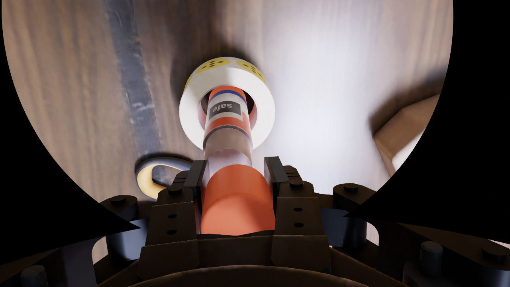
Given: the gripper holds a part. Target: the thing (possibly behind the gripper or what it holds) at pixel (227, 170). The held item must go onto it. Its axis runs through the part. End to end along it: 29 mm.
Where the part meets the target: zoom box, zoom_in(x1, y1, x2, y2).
zoom_in(140, 90, 320, 270)
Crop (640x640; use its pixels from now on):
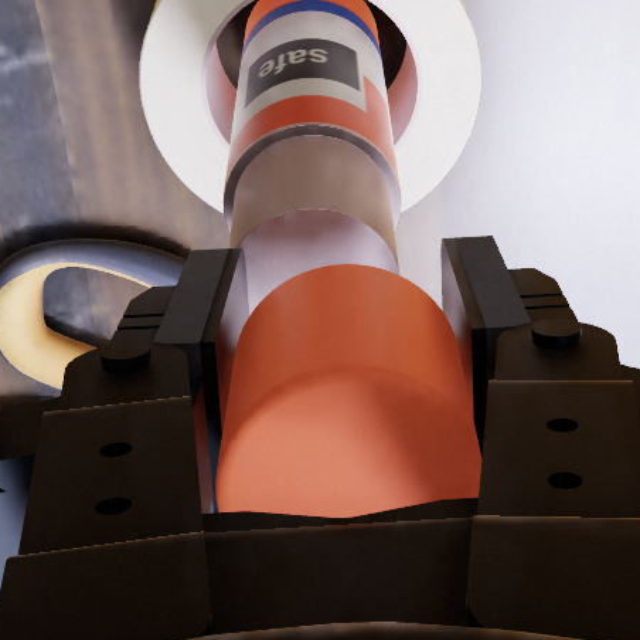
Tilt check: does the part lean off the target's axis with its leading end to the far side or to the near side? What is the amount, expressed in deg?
far side, 10°
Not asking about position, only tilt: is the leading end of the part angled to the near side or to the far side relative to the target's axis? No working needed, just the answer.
far side
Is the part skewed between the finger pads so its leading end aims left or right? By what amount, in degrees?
0°
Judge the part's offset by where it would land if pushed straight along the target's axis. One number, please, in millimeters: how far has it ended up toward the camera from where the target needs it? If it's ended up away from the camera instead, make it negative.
+2.1 mm
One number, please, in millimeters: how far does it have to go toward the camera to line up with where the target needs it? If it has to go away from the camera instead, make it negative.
-2.1 mm
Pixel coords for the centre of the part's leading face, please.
(347, 369)
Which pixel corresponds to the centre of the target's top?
(313, 286)
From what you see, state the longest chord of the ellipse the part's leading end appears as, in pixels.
226 px
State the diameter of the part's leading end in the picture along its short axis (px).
206 px
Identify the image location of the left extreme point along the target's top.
(224, 289)
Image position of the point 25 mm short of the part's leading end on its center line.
(350, 475)
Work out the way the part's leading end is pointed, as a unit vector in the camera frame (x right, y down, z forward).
[-0.06, -0.29, 0.95]
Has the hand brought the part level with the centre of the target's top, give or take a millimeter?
no
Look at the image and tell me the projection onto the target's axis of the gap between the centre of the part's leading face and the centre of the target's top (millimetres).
23.0 mm
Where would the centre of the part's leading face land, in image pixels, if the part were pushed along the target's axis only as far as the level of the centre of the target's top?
(342, 272)
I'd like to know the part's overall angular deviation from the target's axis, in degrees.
10°
